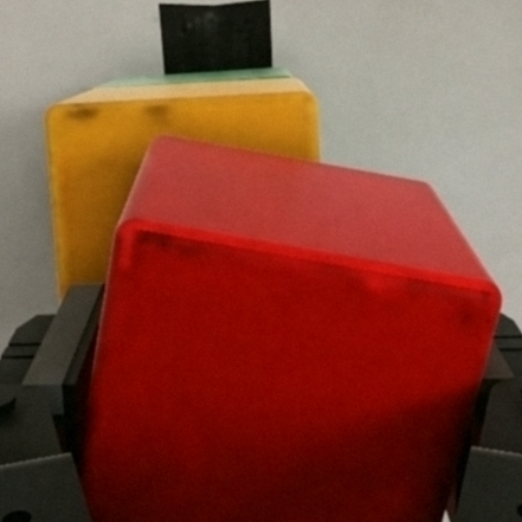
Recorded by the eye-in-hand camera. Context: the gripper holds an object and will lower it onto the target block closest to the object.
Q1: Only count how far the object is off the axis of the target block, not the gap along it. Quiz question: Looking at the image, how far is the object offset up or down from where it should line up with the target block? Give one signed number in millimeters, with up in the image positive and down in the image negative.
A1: -8 mm
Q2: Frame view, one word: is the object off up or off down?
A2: down
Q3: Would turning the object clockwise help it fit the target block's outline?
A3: No.
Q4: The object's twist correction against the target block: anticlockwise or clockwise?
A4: The twist correction is anticlockwise.
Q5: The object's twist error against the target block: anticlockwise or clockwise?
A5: The twist error is clockwise.
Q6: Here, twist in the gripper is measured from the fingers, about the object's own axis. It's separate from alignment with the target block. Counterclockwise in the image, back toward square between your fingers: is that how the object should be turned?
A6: Yes
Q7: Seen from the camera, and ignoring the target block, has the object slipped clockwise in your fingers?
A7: Yes
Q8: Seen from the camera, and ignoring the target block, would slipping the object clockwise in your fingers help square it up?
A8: No
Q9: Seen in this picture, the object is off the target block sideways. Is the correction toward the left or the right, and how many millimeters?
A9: Toward the left, 14 mm
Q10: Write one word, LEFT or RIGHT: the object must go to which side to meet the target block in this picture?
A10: LEFT
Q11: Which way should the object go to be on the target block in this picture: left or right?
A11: left
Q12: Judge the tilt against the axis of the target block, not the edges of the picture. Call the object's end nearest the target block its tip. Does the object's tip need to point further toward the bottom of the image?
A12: Yes
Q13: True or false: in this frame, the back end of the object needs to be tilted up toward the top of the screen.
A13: True
